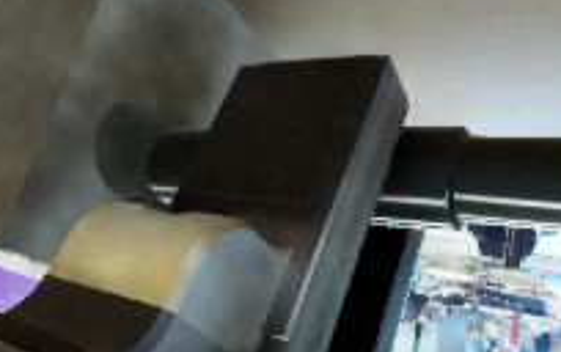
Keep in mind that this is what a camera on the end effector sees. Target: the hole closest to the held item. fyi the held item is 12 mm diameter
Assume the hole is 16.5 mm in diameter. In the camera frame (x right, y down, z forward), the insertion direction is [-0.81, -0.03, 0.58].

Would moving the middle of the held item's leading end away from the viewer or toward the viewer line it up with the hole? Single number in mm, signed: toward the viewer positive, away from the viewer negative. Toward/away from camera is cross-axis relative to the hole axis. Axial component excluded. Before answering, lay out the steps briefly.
Leading end at (173, 166), hole at (132, 148)
Gap along the axis ≈ 10.2 mm
Pushed straight in, it lands at (128, 164)
Its miss has a component of 4.0 px toward the viewer
Scale that way ≈ 4.39 px/mm
Offset = 4.0 / 4.39 = 0.9 mm
So: -0.9
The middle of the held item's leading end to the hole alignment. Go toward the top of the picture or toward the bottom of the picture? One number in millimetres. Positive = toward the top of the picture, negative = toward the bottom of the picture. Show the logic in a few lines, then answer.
Leading end at (173, 166), hole at (132, 148)
Gap along the axis ≈ 10.2 mm
Pushed straight in, it lands at (128, 164)
Its miss has a component of 15.5 px toward the bottom of the picture
Scale that way ≈ 5.89 px/mm
Offset = 15.5 / 5.89 = 2.6 mm
So: +2.6
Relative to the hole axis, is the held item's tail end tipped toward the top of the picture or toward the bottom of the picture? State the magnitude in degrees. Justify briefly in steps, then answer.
Leading end at (173, 166)
50 mm back along its center line: (517, 182)
If it were straight, that would be at (518, 183)
The difference has a component of 0.6 px toward the top of the picture
At about 9.35 px/mm, that's 0.6 / 9.35 = 0.1 mm
Its tail end leans asin(0.1 / 50) = 0° that way
So: 0 deg
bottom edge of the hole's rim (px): (131, 197)
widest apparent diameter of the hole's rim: 97 px
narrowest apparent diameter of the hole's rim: 72 px
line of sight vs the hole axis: 43 deg
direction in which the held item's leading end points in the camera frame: [-0.81, -0.03, 0.59]
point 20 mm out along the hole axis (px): (226, 151)
